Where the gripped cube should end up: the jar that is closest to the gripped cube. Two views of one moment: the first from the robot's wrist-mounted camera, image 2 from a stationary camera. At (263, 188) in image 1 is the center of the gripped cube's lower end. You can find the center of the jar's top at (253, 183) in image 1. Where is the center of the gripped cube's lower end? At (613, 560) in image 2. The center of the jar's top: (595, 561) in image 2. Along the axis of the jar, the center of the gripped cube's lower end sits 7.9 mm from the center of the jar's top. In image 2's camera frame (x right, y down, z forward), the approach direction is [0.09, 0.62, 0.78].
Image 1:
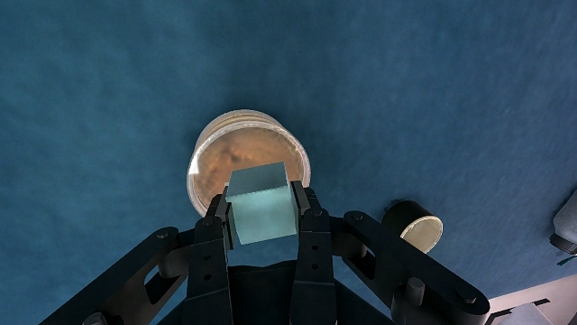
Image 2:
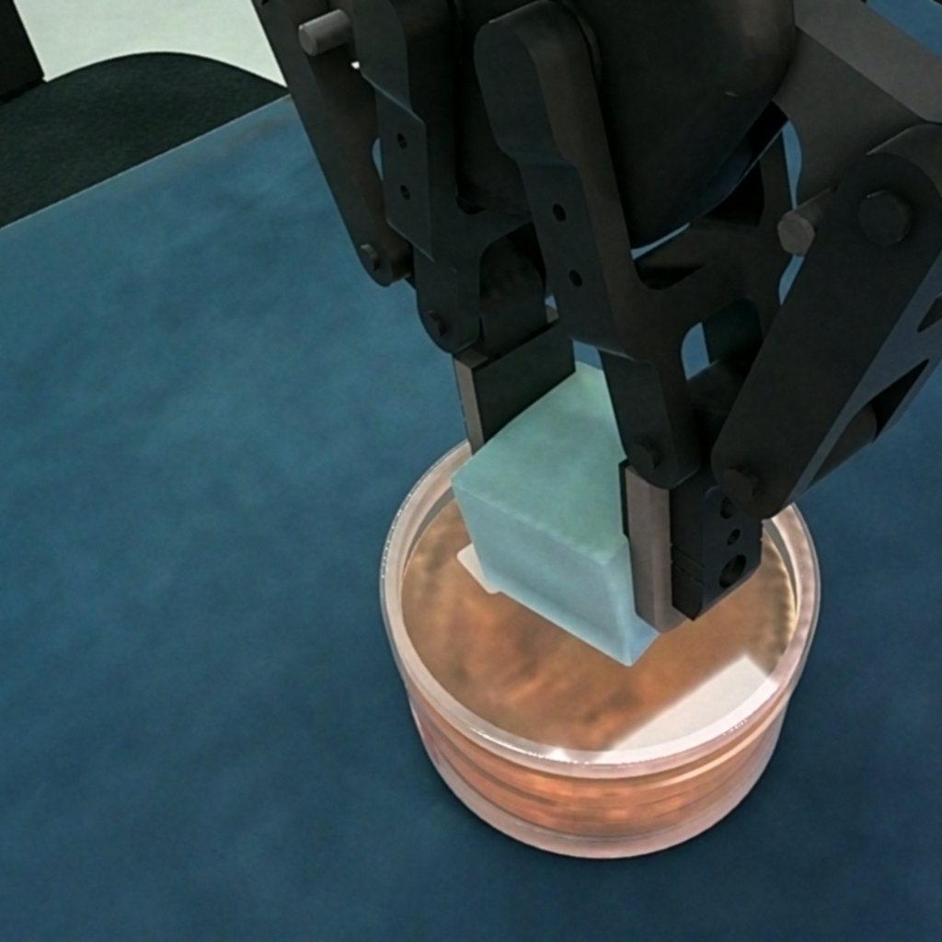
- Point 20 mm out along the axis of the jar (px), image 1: (257, 197)
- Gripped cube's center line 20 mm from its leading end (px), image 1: (263, 205)
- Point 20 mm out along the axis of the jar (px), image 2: (595, 502)
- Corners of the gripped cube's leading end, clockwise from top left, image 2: (598, 467), (746, 537), (630, 671), (484, 583)
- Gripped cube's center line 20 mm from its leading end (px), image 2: (597, 491)
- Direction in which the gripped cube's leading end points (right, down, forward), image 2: [0.23, 0.68, 0.70]
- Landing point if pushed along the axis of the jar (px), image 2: (612, 582)
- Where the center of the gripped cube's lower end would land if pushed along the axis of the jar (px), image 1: (261, 182)

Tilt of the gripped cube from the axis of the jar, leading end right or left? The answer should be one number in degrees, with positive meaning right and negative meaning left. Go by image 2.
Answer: 8.9

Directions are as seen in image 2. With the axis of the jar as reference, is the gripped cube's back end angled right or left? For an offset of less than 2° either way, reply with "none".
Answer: Left

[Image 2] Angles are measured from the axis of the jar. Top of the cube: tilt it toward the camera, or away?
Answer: Toward

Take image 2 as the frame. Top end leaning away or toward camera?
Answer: away

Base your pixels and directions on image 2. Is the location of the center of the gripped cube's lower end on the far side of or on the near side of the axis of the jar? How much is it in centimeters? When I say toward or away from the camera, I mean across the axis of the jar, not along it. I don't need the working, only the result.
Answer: 0.49 cm to the near side

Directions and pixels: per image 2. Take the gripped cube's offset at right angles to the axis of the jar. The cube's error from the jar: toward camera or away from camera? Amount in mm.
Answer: Toward camera, 4.9 mm.

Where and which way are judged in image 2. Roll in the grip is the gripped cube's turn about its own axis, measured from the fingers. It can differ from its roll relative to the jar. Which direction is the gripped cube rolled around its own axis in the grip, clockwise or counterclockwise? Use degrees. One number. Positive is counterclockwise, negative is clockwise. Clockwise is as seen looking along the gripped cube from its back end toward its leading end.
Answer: 8.1

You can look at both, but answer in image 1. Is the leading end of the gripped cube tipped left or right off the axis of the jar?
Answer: Right

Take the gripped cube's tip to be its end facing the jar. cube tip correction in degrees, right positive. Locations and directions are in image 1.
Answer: -9.9

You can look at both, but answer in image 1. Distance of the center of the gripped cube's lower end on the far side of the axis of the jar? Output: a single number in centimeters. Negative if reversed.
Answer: 0.20

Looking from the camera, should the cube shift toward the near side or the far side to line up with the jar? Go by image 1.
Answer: Near side
